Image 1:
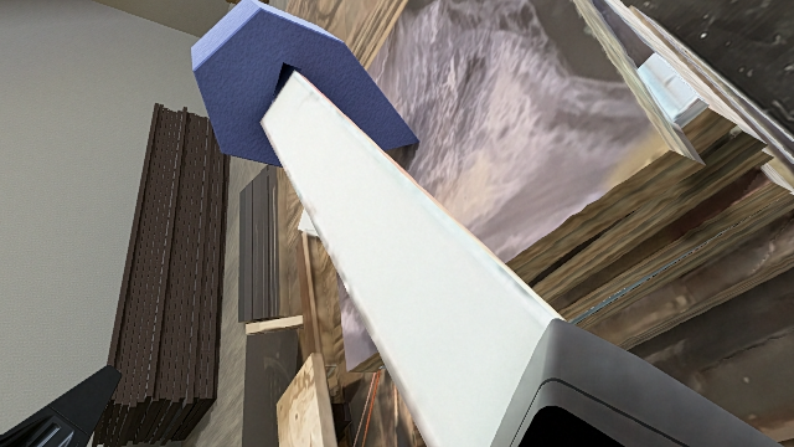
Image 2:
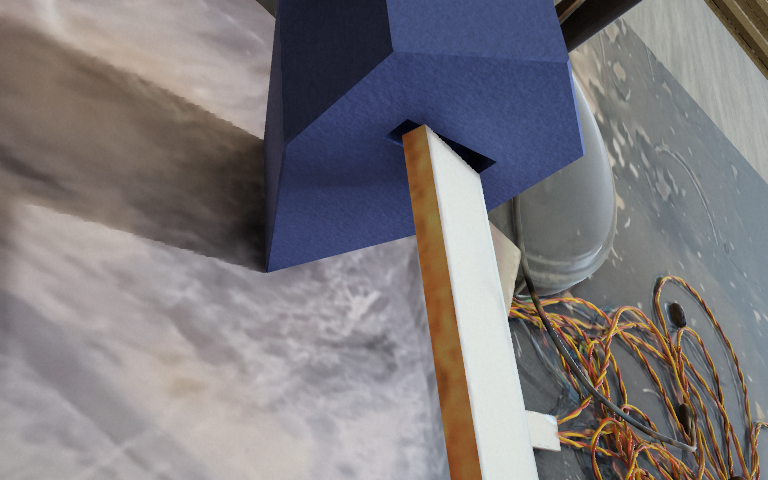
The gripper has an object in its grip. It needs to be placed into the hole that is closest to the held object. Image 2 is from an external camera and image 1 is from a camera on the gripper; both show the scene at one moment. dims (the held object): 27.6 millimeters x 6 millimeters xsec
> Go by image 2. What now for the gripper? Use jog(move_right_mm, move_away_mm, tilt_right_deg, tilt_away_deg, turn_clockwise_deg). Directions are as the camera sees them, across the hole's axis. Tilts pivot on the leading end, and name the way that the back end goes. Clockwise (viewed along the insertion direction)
jog(0.0, 0.2, 0, -2, -17)

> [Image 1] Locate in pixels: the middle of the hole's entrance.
(282, 98)

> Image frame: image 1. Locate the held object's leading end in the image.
(282, 100)

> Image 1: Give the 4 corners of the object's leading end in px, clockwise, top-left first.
(294, 69), (305, 77), (271, 129), (259, 122)

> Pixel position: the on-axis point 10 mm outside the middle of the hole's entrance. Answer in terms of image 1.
(286, 105)

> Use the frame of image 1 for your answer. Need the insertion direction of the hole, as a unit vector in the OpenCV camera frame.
[-0.38, -0.50, 0.78]

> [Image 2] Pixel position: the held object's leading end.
(442, 155)

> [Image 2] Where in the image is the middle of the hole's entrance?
(442, 150)

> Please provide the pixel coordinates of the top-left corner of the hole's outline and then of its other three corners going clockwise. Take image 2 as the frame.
(382, 137), (407, 118), (497, 162), (472, 177)

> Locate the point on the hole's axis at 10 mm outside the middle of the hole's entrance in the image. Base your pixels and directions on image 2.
(447, 186)

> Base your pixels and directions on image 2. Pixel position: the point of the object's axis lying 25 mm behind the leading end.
(458, 250)

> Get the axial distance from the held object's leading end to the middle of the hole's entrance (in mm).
1.6

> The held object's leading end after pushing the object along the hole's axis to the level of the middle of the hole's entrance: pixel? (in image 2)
(441, 149)

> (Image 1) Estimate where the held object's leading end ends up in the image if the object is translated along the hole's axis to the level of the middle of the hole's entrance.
(281, 99)
